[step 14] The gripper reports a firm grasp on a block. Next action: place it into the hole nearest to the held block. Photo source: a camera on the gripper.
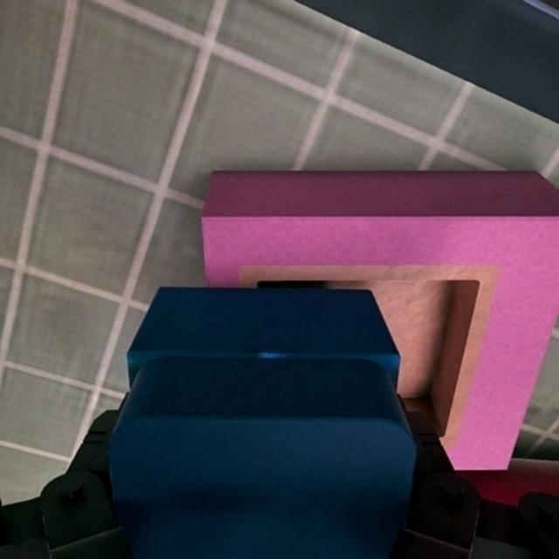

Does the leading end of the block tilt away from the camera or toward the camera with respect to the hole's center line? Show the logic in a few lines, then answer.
If it were straight, the block would be seen about 42° from end-on
It's seen about 32° from end-on
Its rear end leans 42 - 32 = 10° toward the camera, so its leading end points away from the camera
Answer: Away

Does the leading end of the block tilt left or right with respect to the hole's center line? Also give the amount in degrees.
Left, 1°

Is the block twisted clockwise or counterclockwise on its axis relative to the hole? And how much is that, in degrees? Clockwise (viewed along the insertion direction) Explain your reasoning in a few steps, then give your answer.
Across its leading end, its midline runs from (163, 379) to (364, 381)
Matched to the hole, that would run from (163, 380) to (364, 379)
So it's rolled about 1° clockwise
Answer: Clockwise, 1°

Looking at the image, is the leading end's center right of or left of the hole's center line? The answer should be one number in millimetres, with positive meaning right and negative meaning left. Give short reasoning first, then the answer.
Leading end at (264, 380), hole at (359, 367)
Gap along the axis ≈ 6.3 mm
Pushed straight in, it lands at (264, 367)
Its miss has a component of 94.8 px left
Scale that way ≈ 3.1 px/mm
Offset = 94.8 / 3.1 = 30.6 mm
Answer: -30.6

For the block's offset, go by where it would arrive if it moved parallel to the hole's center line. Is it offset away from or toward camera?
Toward

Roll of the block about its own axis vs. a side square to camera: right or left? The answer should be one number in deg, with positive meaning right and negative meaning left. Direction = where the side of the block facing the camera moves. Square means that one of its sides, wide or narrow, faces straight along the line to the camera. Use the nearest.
0
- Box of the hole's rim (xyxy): [256, 279, 481, 439]
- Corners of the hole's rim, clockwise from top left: (256, 280), (481, 279), (444, 437), (259, 439)
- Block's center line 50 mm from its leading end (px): (262, 498)
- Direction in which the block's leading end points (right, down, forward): [-0.02, -0.37, 0.93]
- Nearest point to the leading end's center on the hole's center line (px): (362, 380)
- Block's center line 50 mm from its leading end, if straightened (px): (263, 524)
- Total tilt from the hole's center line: 10°
